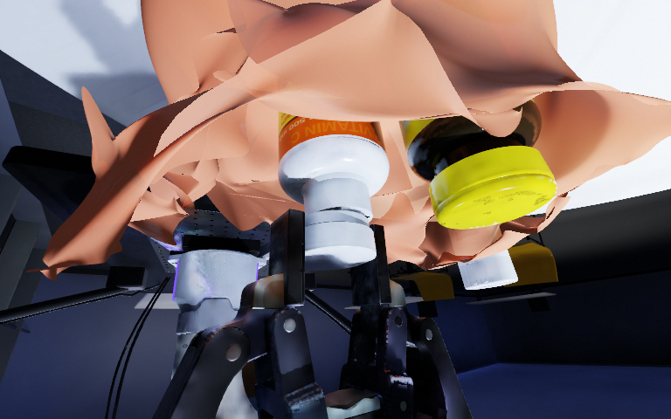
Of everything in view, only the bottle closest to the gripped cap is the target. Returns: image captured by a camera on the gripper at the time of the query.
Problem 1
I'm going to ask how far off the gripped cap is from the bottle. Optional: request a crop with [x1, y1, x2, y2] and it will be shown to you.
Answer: [260, 160, 400, 300]
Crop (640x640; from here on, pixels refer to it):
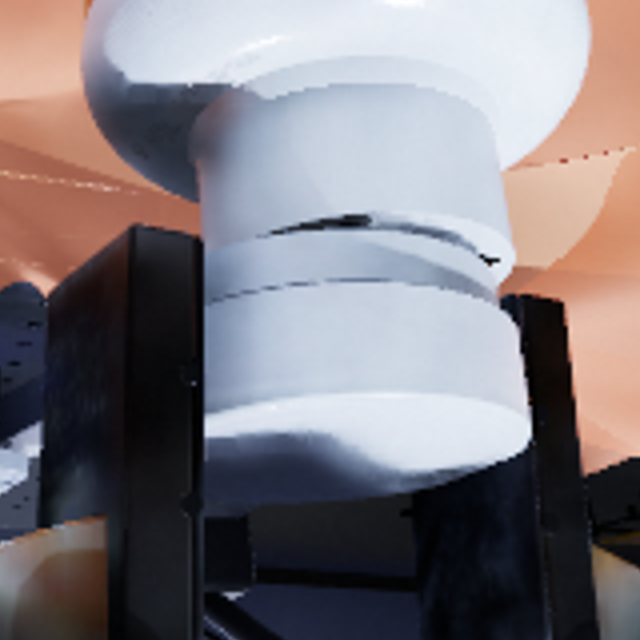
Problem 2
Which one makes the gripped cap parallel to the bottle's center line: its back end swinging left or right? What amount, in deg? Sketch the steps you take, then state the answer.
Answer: Leading end at [320, 303]
10 mm back along its center line: [327, 395]
If it were straight, that would be at [329, 395]
The difference has a component of 1.8 px left
At about 9.91 px/mm, that's 1.8 / 9.91 = 0.2 mm
Its back end leans asin(0.2 / 10) = 1° that way, so its leading end points right
So: 1 degree right
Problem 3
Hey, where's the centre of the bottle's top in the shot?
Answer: [360, 278]
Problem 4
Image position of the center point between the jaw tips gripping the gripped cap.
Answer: [318, 283]
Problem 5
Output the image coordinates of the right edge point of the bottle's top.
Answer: [515, 262]
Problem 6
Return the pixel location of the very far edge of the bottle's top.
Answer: [363, 329]
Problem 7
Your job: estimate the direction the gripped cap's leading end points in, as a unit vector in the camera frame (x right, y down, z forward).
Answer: [-0.08, -0.90, 0.42]
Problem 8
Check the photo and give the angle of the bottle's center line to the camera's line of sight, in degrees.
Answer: 68
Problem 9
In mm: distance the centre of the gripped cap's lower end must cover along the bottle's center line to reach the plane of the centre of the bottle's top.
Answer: 1.7 mm
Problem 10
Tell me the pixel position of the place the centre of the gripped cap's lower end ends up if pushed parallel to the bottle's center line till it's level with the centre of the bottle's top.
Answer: [319, 288]
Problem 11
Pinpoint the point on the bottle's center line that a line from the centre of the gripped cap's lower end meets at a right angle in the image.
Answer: [361, 293]
